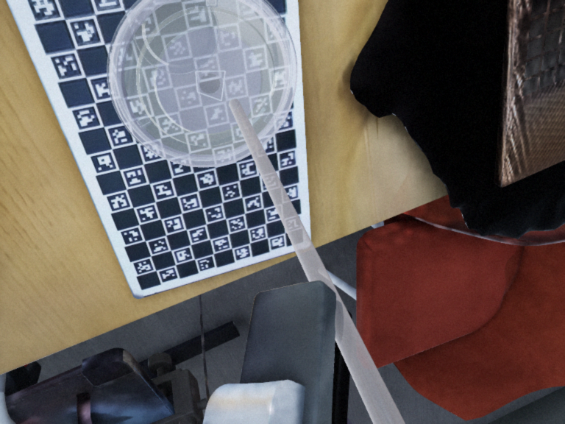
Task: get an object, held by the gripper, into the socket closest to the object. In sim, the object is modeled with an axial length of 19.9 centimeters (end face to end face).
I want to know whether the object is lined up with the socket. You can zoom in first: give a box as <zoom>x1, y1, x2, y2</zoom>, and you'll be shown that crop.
<zoom>180, 60, 280, 160</zoom>
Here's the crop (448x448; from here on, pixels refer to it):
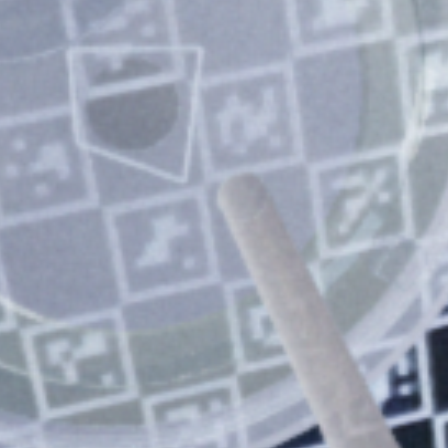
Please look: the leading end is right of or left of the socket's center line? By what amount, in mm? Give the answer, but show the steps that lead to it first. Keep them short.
Leading end at (243, 196), socket at (147, 108)
Gap along the axis ≈ 14.6 mm
Pushed straight in, it lands at (216, 154)
Its miss has a component of 65.0 px right
Scale that way ≈ 8.21 px/mm
Offset = 65.0 / 8.21 = 7.9 mm
Answer: Right, 7.9 mm
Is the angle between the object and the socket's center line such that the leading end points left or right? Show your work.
Leading end at (243, 196)
50 mm back along its center line: (335, 388)
If it were straight, that would be at (361, 379)
The difference has a component of 26.1 px left
At about 10.14 px/mm, that's 26.1 / 10.14 = 2.6 mm
Its back end leans asin(2.6 / 50) = 3° that way, so its leading end points right
Answer: Right
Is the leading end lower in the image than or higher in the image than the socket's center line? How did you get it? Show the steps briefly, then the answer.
Leading end at (243, 196), socket at (147, 108)
Gap along the axis ≈ 14.6 mm
Pushed straight in, it lands at (216, 154)
Its miss has a component of 53.3 px down in the image
Scale that way ≈ 8.22 px/mm
Offset = 53.3 / 8.22 = 6.5 mm
Answer: Lower
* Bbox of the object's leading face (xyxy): [217, 171, 268, 221]
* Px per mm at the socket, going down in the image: 8.4
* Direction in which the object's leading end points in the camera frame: [-0.26, -0.56, 0.78]
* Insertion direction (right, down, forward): [-0.31, -0.55, 0.78]
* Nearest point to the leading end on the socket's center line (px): (171, 149)
